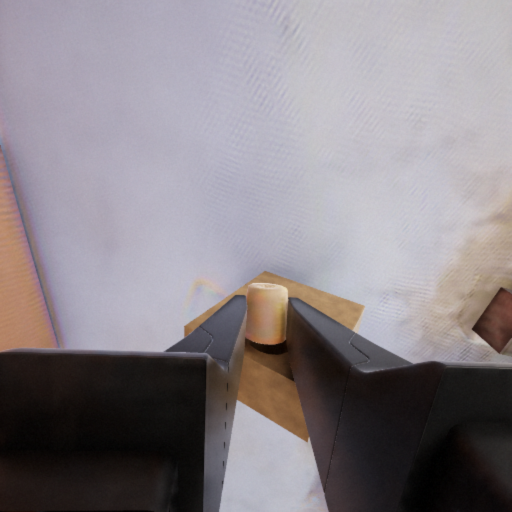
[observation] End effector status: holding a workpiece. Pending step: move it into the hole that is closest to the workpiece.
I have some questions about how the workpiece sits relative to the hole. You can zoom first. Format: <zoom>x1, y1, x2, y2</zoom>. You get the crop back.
<zoom>190, 270, 310, 390</zoom>
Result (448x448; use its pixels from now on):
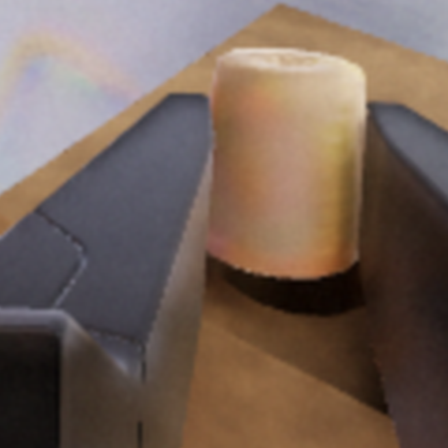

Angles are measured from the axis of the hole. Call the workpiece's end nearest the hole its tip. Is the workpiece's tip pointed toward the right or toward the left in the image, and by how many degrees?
Toward the right, 3°

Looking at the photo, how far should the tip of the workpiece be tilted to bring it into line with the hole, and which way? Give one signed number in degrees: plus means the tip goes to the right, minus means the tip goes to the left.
-3°

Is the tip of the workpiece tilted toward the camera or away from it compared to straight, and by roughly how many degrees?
Toward the camera, 14°

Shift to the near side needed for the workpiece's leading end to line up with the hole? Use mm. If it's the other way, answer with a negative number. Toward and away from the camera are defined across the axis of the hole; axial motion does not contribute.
-3

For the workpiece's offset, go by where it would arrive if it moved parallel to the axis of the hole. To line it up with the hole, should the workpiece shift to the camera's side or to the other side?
the other side
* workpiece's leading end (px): (276, 250)
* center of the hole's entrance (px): (292, 268)
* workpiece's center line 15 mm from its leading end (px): (286, 106)
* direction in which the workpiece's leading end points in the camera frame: [-0.06, 0.98, 0.17]
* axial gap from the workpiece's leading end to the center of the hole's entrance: 4 mm
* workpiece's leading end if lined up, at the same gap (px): (296, 234)
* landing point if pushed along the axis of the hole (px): (272, 284)
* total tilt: 14 degrees
